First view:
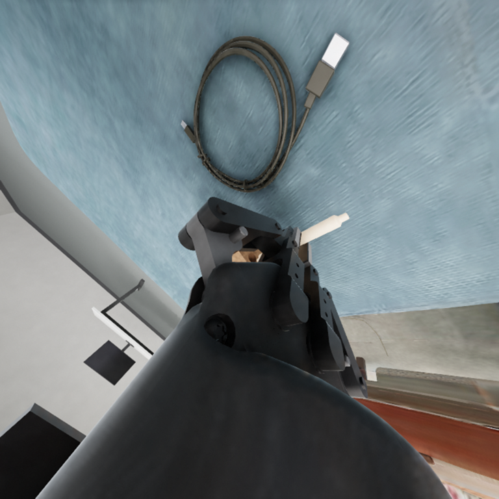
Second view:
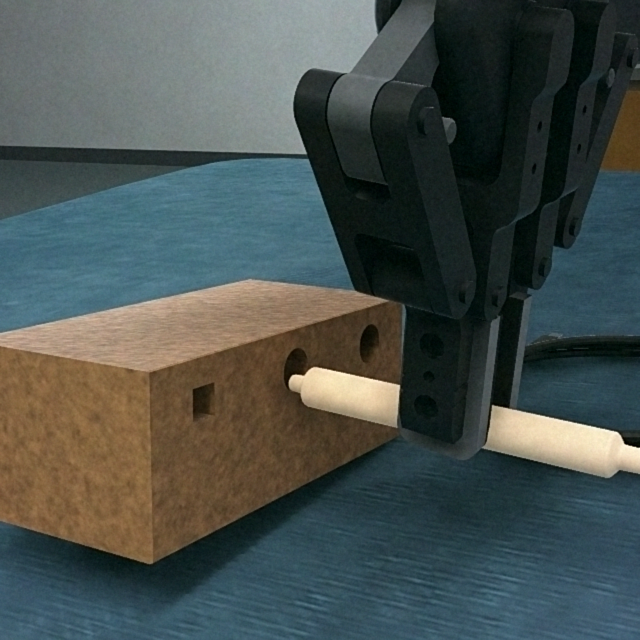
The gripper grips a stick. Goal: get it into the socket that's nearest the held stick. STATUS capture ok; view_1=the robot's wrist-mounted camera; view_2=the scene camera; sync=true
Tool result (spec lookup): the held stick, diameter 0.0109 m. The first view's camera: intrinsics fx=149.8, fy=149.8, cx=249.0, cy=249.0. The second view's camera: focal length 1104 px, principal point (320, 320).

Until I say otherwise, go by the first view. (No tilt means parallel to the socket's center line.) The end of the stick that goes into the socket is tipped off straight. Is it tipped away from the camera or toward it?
toward
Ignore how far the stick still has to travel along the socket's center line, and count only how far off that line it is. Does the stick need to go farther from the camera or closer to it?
Closer to the camera, by 3.0 mm.
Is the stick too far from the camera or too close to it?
Too far from the camera, by 3.0 mm.
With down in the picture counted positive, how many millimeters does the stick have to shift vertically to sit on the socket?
-5.8 mm
